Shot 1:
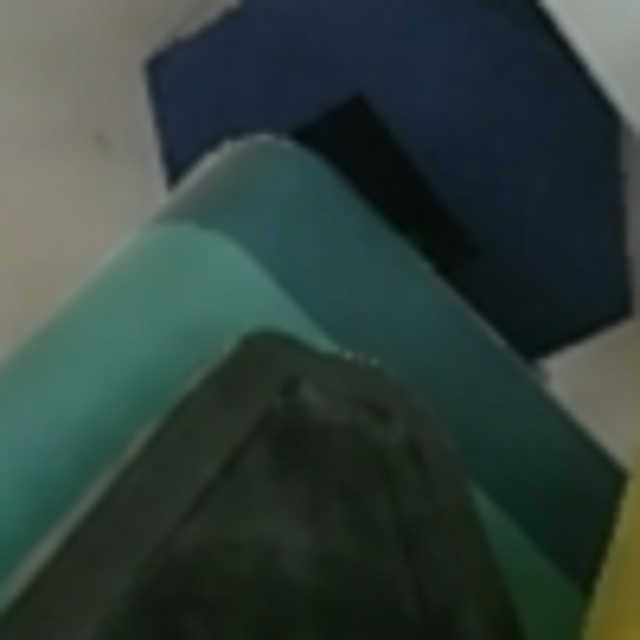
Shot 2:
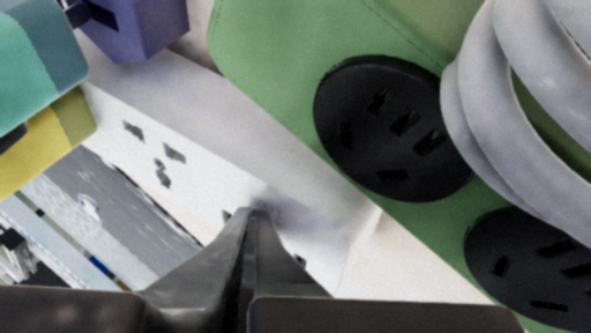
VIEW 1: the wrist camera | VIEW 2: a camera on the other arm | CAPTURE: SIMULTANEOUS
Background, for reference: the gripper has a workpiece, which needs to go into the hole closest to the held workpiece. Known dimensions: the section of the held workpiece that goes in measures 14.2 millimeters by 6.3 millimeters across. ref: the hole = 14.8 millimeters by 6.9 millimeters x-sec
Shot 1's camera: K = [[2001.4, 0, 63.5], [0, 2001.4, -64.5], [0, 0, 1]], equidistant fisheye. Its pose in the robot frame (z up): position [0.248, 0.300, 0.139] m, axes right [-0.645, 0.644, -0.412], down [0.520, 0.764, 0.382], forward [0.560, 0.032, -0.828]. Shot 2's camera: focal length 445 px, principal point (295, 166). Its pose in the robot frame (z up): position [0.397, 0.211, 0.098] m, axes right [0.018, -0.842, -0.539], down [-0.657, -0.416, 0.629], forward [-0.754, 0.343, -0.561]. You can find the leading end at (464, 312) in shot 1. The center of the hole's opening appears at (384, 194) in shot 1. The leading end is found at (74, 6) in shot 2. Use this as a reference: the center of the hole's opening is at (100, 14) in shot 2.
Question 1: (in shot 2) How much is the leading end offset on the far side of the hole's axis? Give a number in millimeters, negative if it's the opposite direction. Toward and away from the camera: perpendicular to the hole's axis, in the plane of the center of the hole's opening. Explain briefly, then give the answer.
Shot 2: leading end at (74, 6), hole at (100, 14)
Shot 1: leading end at (464, 312), hole at (384, 194)
Let g be the gap along the axis, d the offset away from shot 2's camera, and s the offset downward in shot 2
s ≈ -5.5 mm
In shot 2 it looks 5.2 mm out along the axis: 0.88 g + 0.47 d + 0.01 s = 5.2
In shot 1 it looks 9.1 mm across the axis (right is positive): 0.99 d - 0.12 s = 9.1
Solving: g = 1.4 mm, d = 8.5 mm
Answer: 8.5
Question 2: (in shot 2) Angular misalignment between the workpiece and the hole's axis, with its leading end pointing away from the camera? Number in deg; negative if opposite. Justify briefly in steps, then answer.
If it were straight, the workpiece would be seen about 64° from end-on
It's seen about 58° from end-on
Its rear end leans 64 - 58 = 6° closer to the camera, so its leading end points farther from the camera
Answer: 6
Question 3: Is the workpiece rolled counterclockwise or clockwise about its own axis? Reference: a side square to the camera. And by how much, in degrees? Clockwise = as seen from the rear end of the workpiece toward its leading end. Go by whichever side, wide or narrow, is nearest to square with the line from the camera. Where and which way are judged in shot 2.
clockwise, 22 degrees
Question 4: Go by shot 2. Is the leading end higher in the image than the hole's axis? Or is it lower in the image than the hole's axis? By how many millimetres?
higher, 5.5 mm
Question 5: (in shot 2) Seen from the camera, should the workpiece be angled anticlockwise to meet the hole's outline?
No
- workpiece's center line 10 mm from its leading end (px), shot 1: (415, 384)
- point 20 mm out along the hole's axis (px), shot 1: (294, 350)
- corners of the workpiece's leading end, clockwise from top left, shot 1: (372, 262), (418, 222), (556, 363), (507, 400)
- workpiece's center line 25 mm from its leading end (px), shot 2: (9, 42)
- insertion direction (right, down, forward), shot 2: [0.54, -0.63, 0.56]
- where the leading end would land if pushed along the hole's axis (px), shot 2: (78, 4)
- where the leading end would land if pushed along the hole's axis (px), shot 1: (469, 301)
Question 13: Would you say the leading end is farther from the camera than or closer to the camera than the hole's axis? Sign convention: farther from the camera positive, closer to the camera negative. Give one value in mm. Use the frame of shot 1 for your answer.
4.9
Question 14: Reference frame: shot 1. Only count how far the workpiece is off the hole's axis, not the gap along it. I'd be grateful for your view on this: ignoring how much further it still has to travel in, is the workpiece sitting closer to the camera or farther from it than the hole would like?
farther
